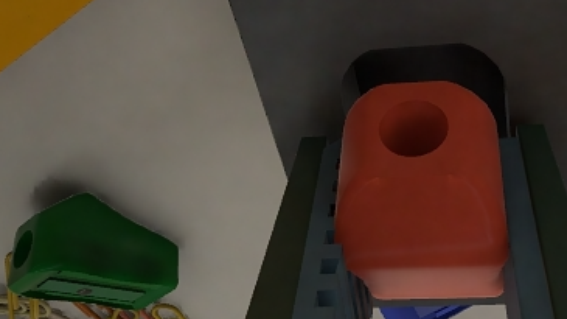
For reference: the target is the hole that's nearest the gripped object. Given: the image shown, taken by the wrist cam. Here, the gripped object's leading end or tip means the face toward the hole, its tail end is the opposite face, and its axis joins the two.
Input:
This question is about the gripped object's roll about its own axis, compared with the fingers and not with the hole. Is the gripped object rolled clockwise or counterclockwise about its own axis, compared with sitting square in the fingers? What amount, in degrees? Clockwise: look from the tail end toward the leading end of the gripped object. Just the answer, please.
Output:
1° counterclockwise

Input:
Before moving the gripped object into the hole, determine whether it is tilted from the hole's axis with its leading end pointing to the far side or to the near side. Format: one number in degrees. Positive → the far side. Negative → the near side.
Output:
-6

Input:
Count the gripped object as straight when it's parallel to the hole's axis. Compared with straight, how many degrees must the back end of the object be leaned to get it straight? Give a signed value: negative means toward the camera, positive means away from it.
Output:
-6°

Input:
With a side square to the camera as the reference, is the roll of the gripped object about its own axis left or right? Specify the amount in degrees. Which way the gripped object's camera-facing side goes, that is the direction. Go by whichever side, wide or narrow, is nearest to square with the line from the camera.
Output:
5° left

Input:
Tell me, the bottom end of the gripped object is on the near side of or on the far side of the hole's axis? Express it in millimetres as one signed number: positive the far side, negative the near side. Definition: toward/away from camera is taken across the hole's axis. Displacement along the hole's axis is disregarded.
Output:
0.5

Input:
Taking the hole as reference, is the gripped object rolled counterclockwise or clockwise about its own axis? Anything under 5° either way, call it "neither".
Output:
neither
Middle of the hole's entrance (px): (431, 149)
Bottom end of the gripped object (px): (426, 166)
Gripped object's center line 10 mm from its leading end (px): (427, 234)
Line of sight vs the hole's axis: 48°
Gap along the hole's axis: 2.8 mm
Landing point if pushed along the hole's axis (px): (426, 151)
